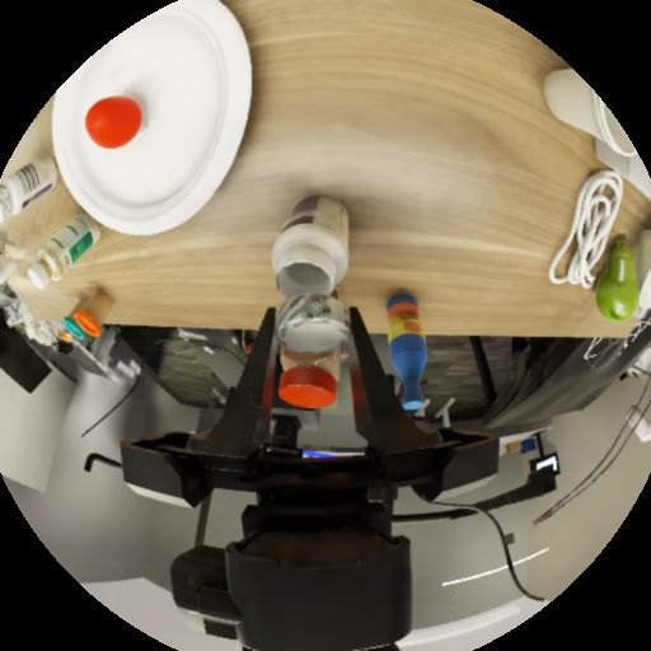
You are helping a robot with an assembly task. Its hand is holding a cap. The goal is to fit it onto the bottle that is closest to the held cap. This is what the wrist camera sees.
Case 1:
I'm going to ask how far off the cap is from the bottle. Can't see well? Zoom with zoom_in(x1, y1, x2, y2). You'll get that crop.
zoom_in(230, 210, 380, 360)
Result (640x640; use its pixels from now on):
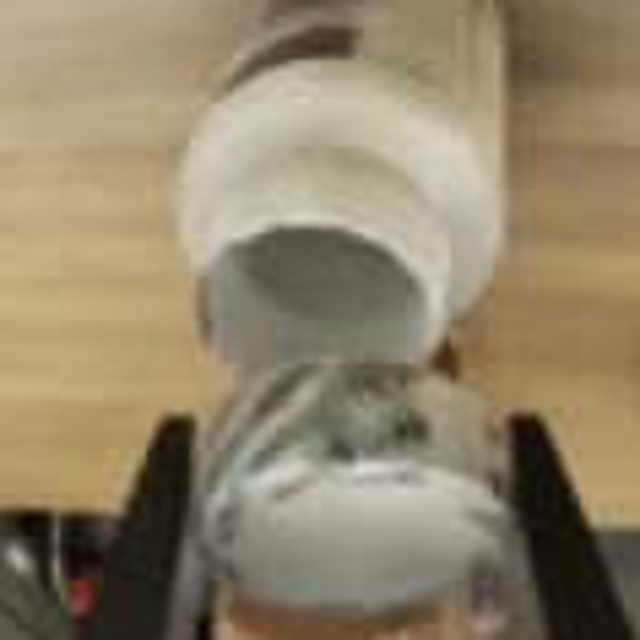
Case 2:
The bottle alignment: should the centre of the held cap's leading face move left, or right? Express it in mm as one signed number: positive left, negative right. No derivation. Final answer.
6.6
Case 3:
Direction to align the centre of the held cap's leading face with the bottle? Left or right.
left
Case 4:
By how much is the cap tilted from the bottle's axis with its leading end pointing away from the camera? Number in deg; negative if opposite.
-10
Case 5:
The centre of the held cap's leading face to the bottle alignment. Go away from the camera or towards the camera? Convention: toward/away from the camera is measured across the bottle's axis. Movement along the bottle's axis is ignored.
towards
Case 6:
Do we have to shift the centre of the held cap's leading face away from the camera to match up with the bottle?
no
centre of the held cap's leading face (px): [349, 438]
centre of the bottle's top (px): [317, 318]
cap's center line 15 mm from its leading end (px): [352, 543]
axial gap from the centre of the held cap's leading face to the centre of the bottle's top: 7.2 mm
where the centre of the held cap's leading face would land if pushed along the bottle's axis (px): [355, 399]
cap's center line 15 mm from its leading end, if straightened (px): [335, 530]
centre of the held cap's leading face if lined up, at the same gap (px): [309, 356]
